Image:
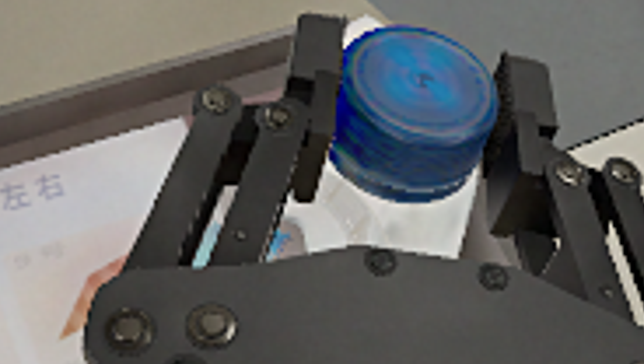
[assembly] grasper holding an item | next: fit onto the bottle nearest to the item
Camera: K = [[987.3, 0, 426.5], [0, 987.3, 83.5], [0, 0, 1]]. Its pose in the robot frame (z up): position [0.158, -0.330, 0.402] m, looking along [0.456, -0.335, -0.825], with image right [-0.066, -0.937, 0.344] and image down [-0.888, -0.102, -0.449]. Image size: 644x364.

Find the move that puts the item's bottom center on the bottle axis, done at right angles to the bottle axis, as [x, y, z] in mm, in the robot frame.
[-6.7, 9.0, 0.0]
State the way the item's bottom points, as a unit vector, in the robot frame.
[-0.29, -0.04, -0.96]
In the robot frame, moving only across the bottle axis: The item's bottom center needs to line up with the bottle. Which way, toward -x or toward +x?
-x
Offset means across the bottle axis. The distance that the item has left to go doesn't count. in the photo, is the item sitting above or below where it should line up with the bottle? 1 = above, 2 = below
1
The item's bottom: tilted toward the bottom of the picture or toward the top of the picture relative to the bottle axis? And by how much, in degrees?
17° down
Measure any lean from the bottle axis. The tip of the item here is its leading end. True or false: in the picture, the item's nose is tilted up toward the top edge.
False
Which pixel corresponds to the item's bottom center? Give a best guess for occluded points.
(397, 140)
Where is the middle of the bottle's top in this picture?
(313, 223)
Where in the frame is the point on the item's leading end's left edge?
(317, 131)
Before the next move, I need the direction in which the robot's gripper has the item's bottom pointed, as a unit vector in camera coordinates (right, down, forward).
[-0.28, 0.69, 0.67]
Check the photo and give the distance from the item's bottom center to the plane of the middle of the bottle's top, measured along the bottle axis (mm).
30
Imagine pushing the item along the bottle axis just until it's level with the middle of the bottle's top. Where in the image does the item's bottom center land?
(353, 196)
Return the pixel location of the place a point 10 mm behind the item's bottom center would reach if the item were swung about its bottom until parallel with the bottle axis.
(414, 119)
